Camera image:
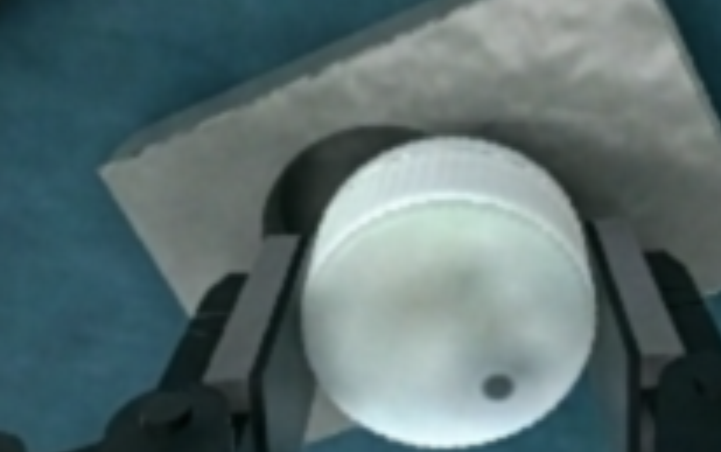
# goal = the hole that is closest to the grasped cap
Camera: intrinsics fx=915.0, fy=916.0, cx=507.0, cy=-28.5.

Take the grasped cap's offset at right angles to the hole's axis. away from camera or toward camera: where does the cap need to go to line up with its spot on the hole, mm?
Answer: away from camera, 4 mm
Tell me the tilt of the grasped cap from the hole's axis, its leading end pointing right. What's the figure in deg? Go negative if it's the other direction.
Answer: -5.8
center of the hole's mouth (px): [389, 244]
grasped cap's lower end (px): [450, 255]
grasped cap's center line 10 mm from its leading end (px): [450, 295]
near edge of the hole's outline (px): [417, 129]
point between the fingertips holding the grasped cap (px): [450, 303]
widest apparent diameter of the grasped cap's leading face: 267 px
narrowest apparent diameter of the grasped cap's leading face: 232 px
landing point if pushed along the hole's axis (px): [454, 235]
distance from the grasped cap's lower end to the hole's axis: 11 mm
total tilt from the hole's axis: 5.8°
